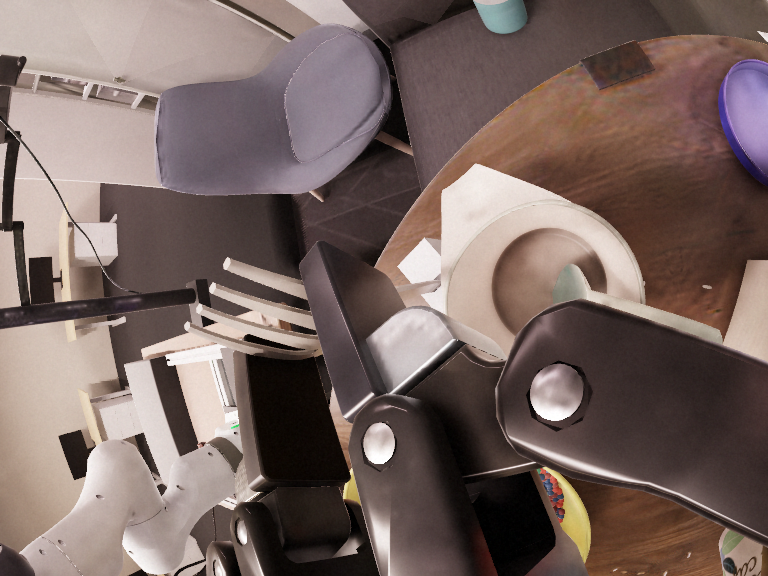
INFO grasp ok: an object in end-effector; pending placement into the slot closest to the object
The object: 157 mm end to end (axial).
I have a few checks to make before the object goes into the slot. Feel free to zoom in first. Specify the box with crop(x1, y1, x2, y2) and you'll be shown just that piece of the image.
crop(380, 230, 480, 330)
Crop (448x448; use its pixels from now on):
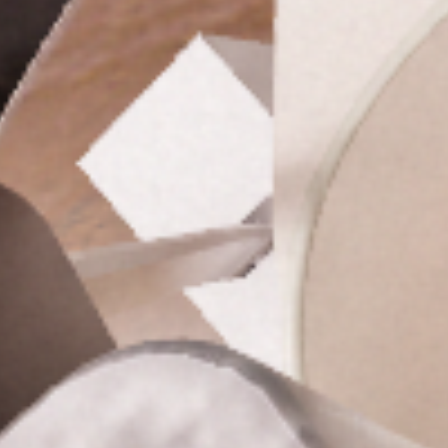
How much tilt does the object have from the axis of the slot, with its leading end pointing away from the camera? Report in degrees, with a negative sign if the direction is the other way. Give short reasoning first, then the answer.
If it were straight, the object would be seen about 21° from end-on
It's seen about 13° from end-on
Its tail end leans 21 - 13 = 8° closer to the camera, so its leading end points farther from the camera
Answer: 8
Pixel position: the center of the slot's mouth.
[255, 237]
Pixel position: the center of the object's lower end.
[248, 252]
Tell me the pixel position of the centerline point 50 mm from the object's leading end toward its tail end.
[138, 283]
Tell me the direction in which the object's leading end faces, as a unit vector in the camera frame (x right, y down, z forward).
[0.37, -0.07, 0.93]
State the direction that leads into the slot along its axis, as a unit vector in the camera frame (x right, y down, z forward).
[0.49, -0.08, 0.87]
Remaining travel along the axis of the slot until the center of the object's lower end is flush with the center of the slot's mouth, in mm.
3.1 mm
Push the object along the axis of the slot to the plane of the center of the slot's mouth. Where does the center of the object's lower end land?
[257, 250]
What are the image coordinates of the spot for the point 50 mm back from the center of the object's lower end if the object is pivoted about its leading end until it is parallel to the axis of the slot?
[77, 288]
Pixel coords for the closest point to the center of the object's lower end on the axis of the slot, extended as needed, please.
[247, 238]
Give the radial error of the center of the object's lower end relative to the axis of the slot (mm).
1.8 mm
